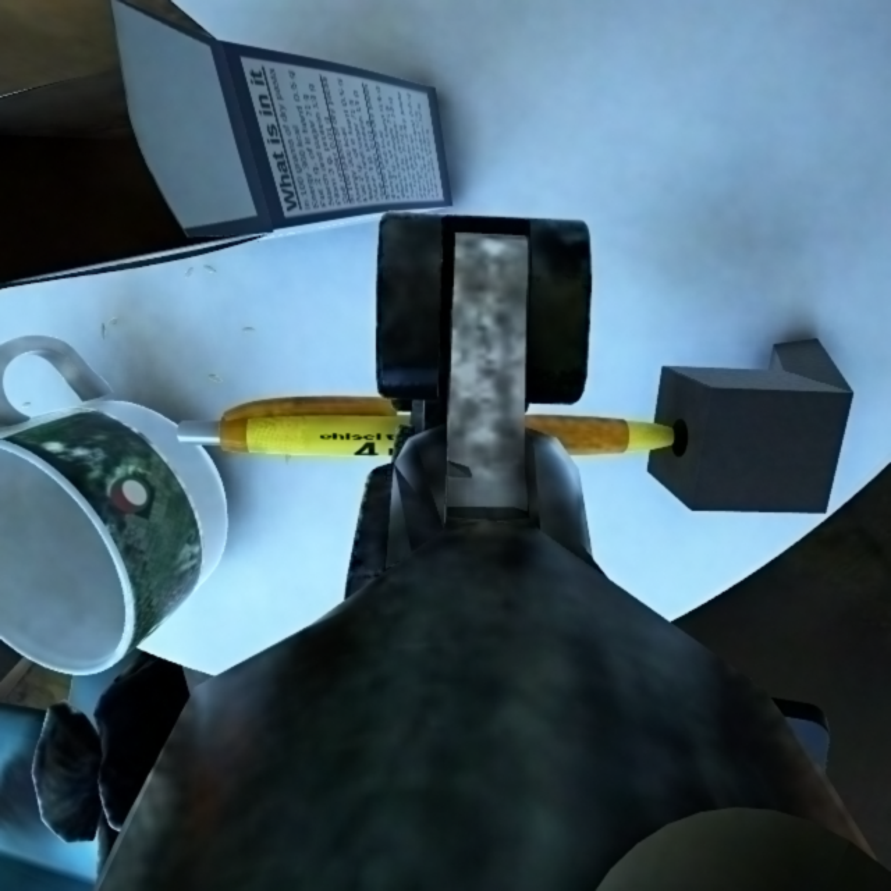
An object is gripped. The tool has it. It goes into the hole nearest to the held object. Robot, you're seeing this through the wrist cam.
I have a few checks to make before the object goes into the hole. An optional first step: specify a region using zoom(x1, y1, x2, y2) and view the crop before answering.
zoom(530, 360, 690, 520)
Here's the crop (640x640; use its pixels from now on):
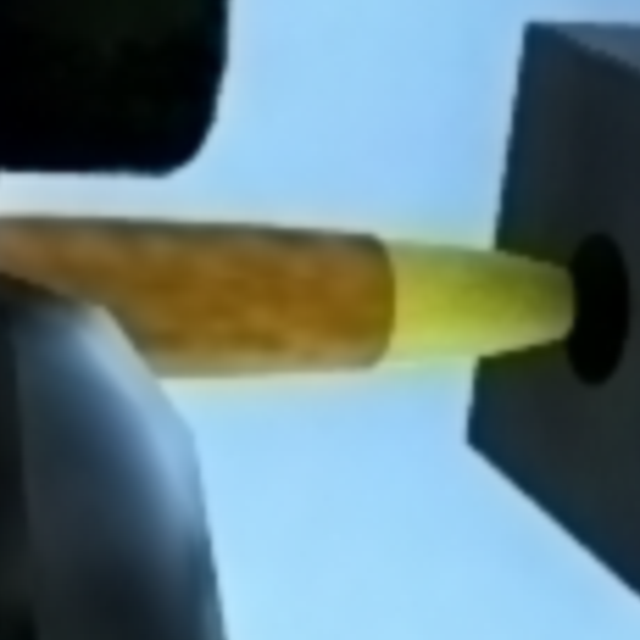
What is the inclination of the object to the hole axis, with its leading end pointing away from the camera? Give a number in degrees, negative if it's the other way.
1
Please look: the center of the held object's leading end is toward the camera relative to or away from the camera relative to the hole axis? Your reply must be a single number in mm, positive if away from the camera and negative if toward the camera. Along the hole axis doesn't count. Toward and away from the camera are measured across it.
3.7
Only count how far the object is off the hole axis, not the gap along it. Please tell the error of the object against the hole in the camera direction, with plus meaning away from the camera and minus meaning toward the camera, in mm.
+3.7 mm
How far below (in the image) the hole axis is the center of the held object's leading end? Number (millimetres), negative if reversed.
-0.4
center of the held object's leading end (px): [566, 302]
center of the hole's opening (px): [595, 309]
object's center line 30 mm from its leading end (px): [164, 301]
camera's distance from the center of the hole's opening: 20.0 cm
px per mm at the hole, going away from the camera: 6.1
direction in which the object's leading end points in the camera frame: [1.00, 0.00, 0.09]
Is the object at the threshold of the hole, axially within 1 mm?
yes
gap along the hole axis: 0.6 mm
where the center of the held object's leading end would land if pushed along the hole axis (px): [573, 303]
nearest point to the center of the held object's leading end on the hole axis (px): [587, 308]
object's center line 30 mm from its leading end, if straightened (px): [162, 290]
